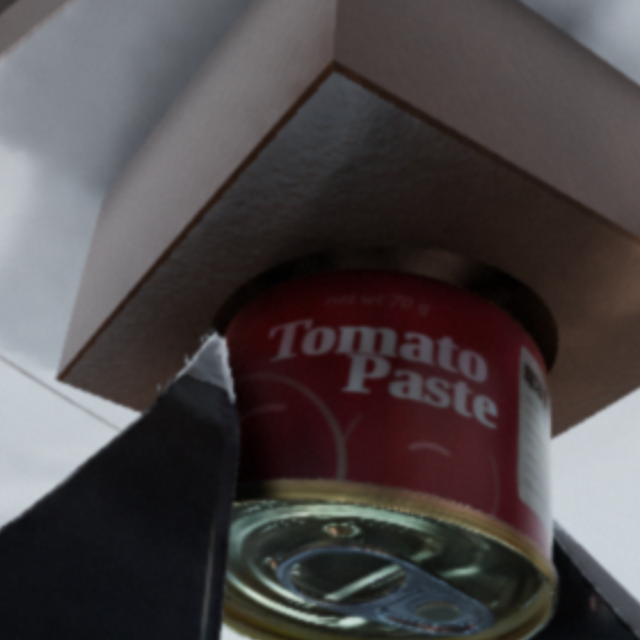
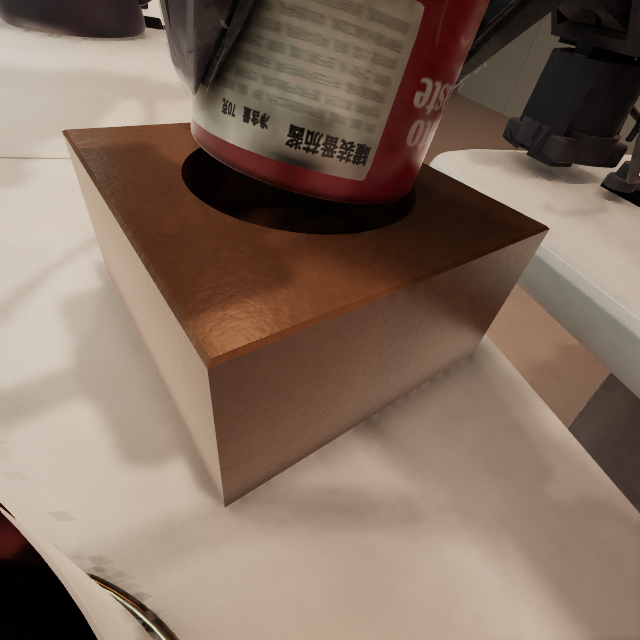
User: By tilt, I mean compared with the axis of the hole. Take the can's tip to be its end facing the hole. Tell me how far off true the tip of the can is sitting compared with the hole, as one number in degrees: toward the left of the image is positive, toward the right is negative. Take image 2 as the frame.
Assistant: 7°
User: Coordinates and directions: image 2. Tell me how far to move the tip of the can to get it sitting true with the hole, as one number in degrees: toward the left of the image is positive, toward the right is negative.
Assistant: -7°
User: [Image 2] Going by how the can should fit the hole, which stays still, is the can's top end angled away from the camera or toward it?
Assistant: The top end is angled 4 degrees away from the camera.
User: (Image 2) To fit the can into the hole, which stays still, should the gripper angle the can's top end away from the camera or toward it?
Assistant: Angle the top end 4 degrees toward the camera.
